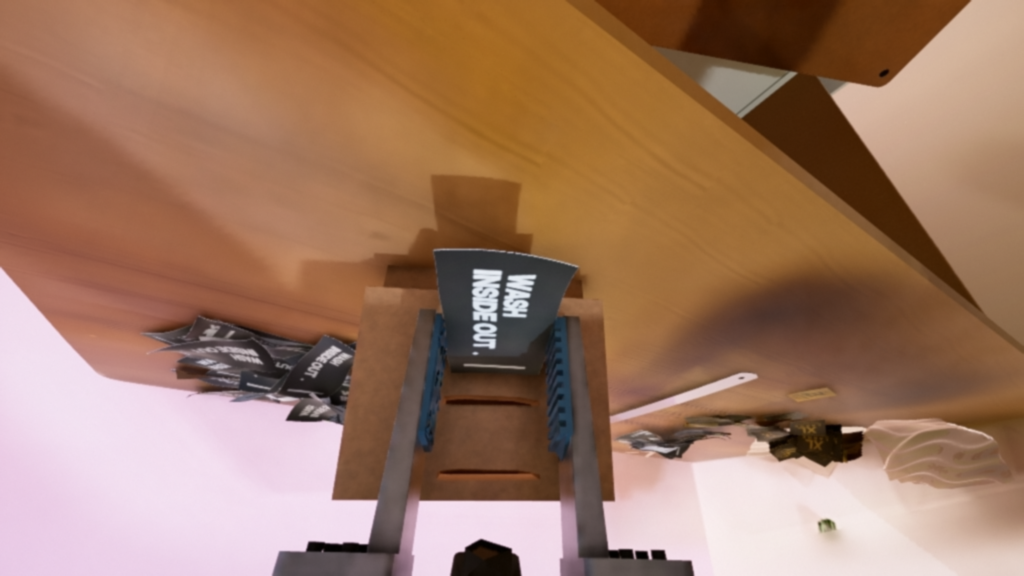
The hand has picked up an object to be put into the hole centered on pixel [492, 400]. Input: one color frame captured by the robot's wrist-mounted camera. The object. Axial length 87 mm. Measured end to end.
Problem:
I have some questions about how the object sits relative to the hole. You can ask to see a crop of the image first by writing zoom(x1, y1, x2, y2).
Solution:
zoom(380, 220, 630, 470)
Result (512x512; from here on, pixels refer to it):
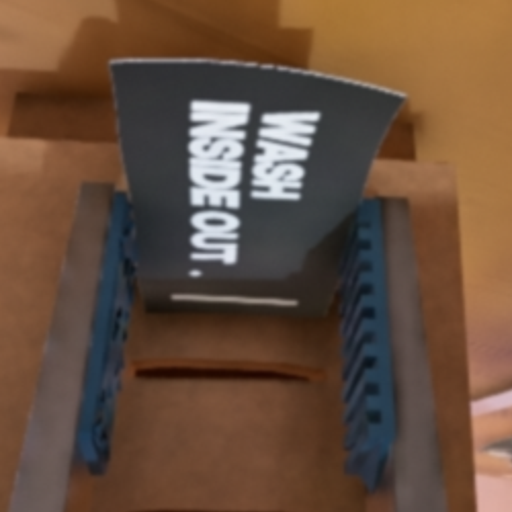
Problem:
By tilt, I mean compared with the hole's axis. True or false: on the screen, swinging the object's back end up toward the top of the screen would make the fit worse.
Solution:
True
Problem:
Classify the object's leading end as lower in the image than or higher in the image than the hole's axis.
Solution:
higher
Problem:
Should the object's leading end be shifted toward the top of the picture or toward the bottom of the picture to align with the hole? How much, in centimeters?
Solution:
down, 1.16 cm
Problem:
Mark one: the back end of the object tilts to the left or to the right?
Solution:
left
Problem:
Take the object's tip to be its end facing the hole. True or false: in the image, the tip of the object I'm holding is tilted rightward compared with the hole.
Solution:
True
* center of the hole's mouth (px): [229, 369]
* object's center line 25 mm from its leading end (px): [239, 267]
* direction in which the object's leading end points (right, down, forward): [-0.07, 0.56, 0.83]
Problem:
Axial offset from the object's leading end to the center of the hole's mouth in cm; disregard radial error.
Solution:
Can't tell exactly from nearly end-on: probably 0.00 to 1.70 cm. A side view would settle it.
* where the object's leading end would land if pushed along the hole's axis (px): [234, 315]
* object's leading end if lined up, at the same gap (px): [230, 368]
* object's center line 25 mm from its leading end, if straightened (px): [244, 296]
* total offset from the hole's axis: 1.16 cm
